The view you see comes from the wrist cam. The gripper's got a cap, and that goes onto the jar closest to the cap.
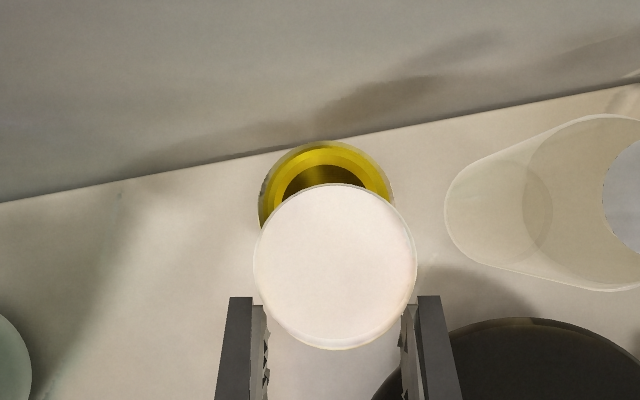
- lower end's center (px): (336, 272)
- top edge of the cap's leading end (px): (336, 198)
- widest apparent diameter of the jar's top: 119 px
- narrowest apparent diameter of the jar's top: 117 px
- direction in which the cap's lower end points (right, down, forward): [0.05, 0.27, 0.96]
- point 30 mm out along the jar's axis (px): (327, 202)
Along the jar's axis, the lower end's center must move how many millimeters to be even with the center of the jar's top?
Can't tell exactly from nearly end-on: about 2 to 17 mm. A side view would help.
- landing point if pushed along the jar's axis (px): (335, 269)
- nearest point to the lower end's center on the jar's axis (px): (326, 206)
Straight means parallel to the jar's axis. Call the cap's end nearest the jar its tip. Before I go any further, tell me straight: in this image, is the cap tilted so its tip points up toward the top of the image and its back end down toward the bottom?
No
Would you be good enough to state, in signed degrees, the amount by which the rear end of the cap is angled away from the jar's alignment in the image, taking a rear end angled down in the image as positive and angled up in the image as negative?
-13.6°
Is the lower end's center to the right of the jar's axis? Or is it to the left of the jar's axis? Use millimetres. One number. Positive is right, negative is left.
+2
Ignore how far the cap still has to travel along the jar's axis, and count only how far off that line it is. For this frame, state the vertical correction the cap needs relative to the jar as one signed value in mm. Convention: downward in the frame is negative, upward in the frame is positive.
+14 mm
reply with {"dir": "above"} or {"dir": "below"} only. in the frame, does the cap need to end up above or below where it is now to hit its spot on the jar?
{"dir": "above"}
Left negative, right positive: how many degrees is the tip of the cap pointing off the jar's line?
2.7°
